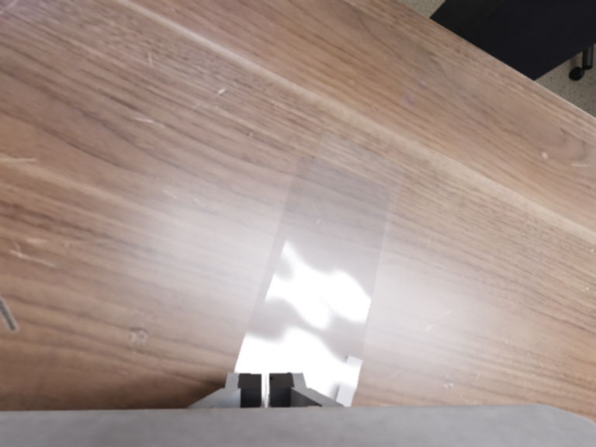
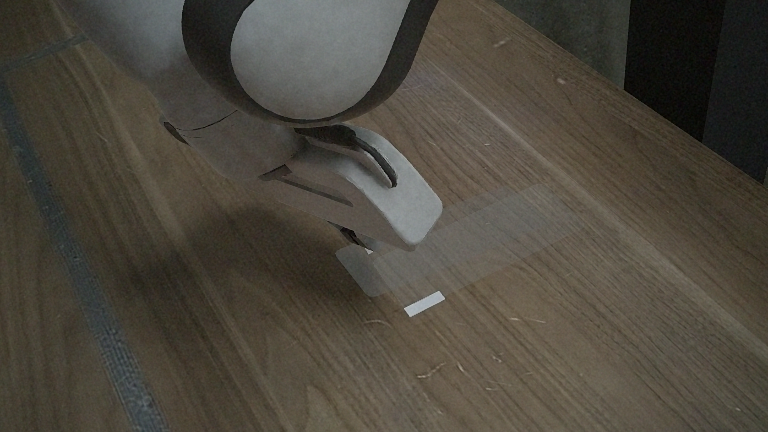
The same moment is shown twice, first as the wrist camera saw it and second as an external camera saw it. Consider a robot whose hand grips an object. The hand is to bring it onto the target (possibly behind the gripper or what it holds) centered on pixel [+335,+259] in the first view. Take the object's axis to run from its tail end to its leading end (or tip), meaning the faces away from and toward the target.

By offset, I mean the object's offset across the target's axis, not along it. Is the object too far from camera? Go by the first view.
No
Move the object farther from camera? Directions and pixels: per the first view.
Yes
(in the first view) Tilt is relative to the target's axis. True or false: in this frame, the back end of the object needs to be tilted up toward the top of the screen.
False
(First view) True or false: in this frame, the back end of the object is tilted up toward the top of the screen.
True
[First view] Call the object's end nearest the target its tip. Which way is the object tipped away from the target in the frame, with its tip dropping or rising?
dropping
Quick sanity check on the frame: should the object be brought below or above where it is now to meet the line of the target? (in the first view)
Above
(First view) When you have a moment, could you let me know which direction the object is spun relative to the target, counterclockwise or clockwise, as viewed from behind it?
Counterclockwise
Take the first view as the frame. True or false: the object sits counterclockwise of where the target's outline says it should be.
True.
